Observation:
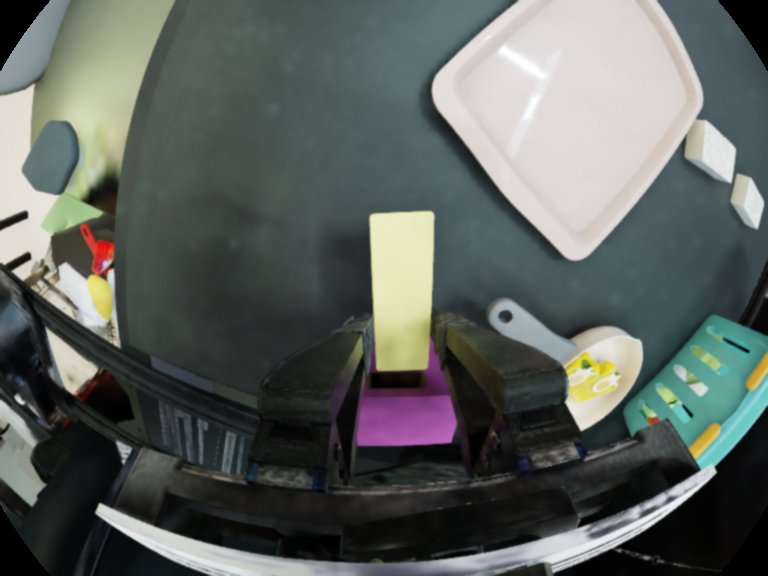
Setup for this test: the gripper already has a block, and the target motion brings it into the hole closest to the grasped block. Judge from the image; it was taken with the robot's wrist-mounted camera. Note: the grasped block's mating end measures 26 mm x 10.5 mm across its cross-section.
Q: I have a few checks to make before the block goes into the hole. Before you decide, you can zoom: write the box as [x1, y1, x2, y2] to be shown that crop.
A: [260, 120, 580, 440]
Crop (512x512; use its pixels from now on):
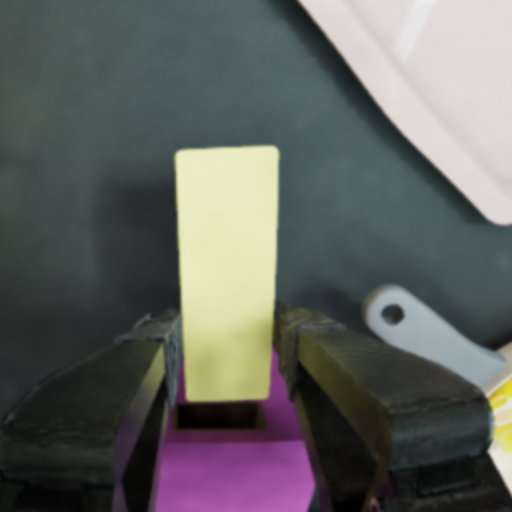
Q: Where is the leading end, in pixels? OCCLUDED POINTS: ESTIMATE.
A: [226, 393]
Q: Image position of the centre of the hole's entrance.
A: [218, 416]
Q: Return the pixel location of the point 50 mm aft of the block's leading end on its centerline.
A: [226, 242]
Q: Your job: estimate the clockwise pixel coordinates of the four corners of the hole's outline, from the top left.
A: [177, 404], [257, 403], [262, 428], [177, 429]
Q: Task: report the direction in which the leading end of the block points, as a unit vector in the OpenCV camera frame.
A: [0.03, 0.94, 0.34]
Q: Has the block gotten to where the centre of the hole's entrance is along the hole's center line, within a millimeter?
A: no
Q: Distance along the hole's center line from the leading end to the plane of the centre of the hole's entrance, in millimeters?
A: 11.6 mm
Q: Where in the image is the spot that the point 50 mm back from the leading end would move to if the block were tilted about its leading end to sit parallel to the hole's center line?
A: [237, 248]
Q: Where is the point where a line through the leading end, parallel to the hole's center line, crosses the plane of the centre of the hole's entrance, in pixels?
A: [224, 419]
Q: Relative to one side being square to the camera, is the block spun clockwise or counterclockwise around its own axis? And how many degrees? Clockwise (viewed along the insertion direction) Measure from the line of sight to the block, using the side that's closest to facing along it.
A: counterclockwise, 3°
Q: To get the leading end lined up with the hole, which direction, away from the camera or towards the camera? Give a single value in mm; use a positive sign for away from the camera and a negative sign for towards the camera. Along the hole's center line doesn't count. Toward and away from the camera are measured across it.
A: 1.5
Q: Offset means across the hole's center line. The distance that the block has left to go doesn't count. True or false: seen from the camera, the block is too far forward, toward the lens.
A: True
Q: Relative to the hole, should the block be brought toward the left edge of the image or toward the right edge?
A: It should be brought toward the left edge.
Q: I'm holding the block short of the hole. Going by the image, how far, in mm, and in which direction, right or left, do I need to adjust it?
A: 2.0 mm, left
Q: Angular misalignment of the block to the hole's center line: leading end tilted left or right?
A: right
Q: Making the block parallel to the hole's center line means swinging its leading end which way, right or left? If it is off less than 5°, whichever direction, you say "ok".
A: ok
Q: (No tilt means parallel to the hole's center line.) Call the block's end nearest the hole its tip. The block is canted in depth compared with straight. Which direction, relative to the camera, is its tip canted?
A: Toward the camera
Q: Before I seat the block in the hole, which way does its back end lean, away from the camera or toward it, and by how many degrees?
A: Away from the camera, by 5 degrees.
